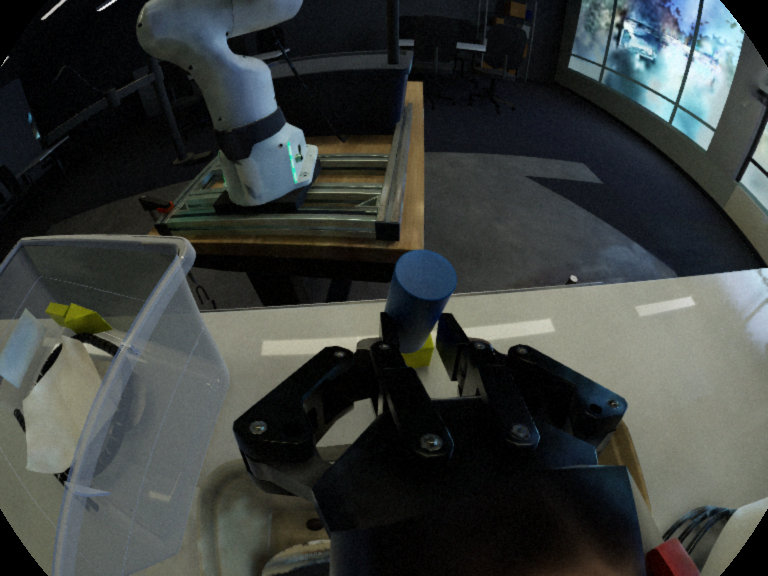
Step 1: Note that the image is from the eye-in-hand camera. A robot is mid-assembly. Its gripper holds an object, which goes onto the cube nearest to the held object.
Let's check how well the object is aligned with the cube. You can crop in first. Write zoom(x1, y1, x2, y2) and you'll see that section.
zoom(330, 220, 510, 400)
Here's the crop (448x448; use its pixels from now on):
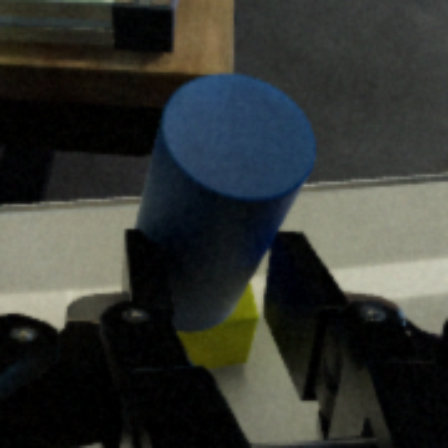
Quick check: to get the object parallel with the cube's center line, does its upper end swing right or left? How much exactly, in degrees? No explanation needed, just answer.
Left, 9°
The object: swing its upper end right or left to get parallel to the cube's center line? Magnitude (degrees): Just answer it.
Left, 9°
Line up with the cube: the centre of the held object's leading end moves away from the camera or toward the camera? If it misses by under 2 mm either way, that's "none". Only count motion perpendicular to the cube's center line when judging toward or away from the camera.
Away
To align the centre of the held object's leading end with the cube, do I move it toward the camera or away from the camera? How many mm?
Away, 2.7 mm
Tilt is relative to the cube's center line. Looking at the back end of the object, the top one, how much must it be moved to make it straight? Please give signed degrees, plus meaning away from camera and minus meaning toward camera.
+4°
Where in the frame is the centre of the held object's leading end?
[183, 278]
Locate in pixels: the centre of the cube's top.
[196, 278]
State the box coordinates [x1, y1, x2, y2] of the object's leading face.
[124, 227, 241, 333]
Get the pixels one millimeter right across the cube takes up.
3.9
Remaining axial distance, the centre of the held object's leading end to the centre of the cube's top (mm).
4.0 mm
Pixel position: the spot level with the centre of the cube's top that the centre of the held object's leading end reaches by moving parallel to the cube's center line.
[183, 286]
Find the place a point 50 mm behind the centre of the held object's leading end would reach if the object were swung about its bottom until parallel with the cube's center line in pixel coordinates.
[192, 147]
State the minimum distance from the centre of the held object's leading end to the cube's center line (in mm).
4.1 mm
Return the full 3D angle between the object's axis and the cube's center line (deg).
10°
